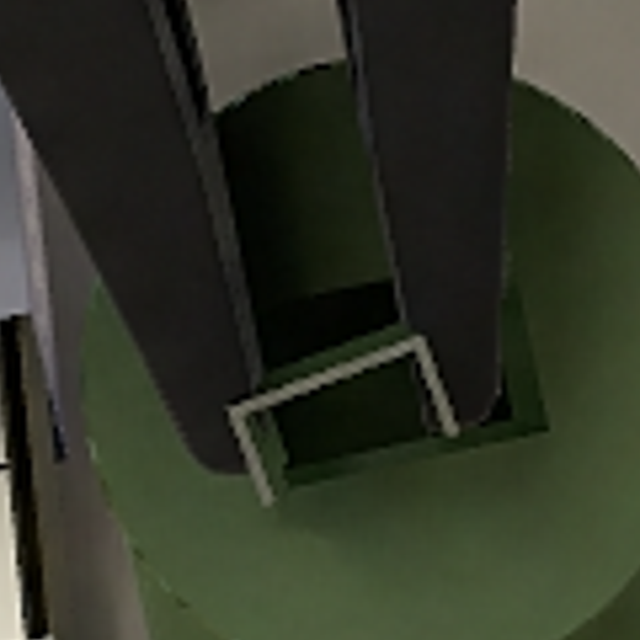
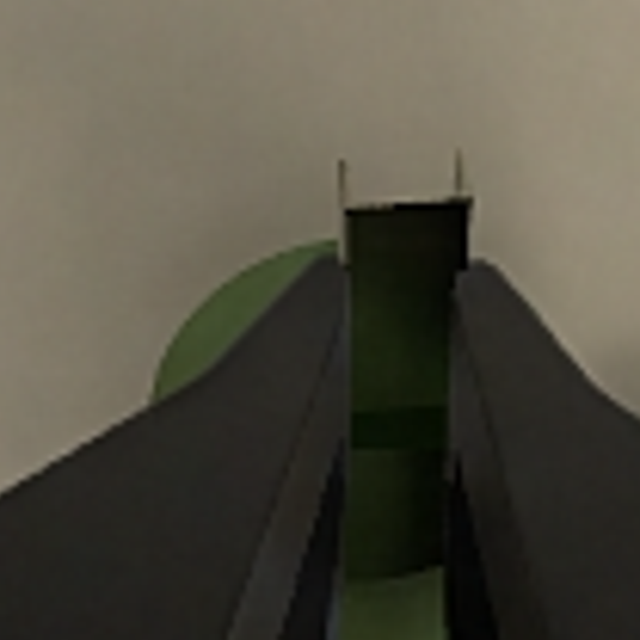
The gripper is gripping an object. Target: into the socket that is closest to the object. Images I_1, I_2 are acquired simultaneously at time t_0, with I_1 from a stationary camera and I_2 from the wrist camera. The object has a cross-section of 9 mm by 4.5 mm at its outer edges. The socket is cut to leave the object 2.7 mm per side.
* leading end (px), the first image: (343, 389)
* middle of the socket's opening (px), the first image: (400, 369)
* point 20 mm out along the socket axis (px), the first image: (437, 380)
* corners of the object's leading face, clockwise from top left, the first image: (248, 380), (407, 319), (437, 399), (278, 460)
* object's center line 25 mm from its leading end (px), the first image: (343, 420)
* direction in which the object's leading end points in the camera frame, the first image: [-0.03, 0.06, 1.00]
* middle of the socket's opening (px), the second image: (358, 398)
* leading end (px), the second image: (399, 384)
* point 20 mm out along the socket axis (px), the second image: (341, 241)
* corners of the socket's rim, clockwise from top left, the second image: (274, 349), (448, 348), (447, 449), (266, 450)
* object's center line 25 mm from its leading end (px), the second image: (404, 178)
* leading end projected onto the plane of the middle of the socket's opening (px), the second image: (400, 394)
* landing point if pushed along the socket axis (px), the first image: (341, 389)

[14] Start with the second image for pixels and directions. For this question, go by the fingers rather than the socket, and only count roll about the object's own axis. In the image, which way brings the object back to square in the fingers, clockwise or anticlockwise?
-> clockwise

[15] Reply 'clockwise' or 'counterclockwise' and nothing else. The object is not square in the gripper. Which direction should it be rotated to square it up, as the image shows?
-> clockwise

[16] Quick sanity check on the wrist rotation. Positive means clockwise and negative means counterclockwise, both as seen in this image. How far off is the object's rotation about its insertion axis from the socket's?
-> -9°

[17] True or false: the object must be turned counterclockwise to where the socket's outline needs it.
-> False
